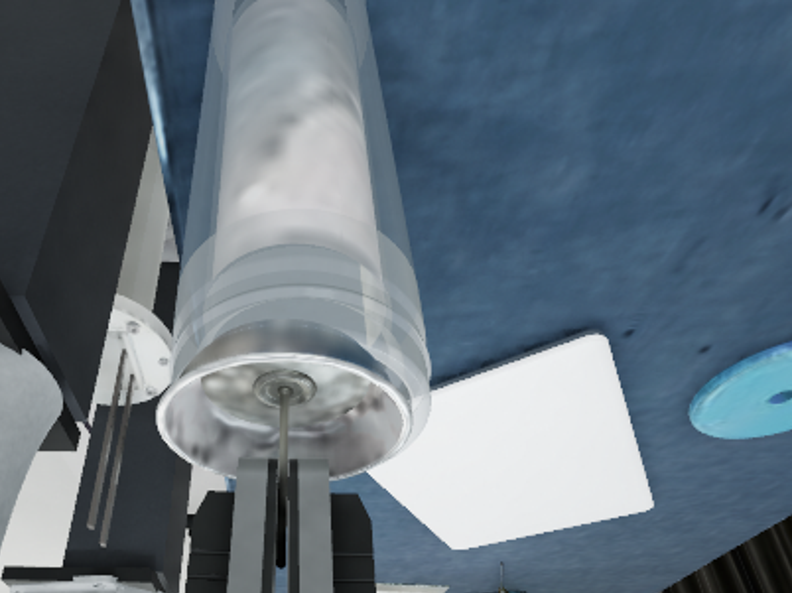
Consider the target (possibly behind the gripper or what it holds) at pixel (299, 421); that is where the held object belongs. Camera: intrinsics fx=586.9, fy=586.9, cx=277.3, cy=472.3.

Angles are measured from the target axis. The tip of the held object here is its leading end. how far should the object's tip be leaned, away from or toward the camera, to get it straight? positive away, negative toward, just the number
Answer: +4.0°

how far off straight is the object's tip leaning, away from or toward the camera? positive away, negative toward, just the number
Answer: -4.0°

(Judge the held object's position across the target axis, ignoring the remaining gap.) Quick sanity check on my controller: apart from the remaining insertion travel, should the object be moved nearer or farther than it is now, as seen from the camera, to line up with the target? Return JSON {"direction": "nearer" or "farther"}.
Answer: {"direction": "farther"}

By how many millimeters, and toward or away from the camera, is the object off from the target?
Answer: 25.4 mm toward the camera.

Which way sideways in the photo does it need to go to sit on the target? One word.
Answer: right

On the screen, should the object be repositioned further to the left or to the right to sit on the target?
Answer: It should be repositioned further to the right.
